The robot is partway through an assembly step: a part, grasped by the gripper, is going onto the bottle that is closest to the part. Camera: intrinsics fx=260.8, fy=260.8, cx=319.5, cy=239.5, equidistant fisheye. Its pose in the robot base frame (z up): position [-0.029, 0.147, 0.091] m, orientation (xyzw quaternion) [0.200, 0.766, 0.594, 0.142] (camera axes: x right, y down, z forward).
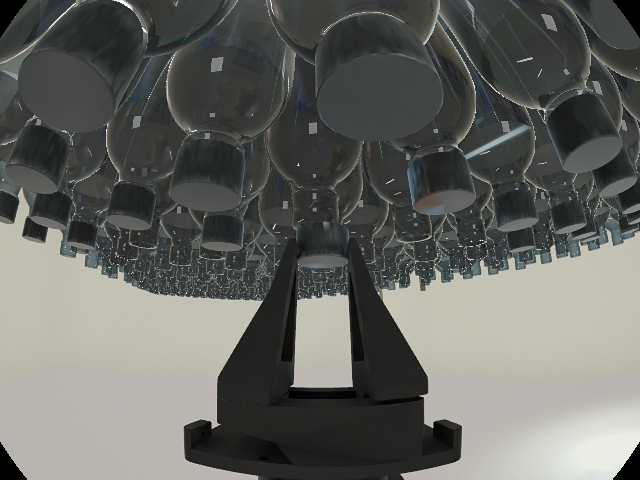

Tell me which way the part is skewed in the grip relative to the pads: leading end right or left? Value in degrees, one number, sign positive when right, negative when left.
-0.1

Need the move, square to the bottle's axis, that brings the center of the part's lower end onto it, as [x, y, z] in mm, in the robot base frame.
[2.6, -3.1, 0.0]

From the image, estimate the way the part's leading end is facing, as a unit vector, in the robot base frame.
[0.02, 0.08, -1.00]

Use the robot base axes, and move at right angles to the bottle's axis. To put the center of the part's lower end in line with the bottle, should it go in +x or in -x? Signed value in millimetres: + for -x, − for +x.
-2.6

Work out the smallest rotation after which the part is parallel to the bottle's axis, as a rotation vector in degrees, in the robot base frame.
[-4, 1, 0]

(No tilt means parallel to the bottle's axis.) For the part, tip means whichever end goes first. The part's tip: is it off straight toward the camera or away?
Away, by 4.5°.

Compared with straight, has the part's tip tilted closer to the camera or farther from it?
Farther from the camera.

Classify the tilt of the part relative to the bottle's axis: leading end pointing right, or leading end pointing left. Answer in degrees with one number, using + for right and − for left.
1.0

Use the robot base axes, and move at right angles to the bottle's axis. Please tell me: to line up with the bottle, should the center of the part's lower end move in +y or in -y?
-y
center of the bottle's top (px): (315, 227)
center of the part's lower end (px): (322, 231)
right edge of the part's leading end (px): (348, 231)
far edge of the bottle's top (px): (315, 233)
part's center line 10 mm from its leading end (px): (322, 249)
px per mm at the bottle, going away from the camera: 0.6
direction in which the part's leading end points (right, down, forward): [0.00, -0.94, 0.33]
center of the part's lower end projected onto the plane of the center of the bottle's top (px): (322, 227)
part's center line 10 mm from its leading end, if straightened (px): (322, 250)
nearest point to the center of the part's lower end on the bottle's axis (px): (315, 231)
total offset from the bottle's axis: 4.0 mm
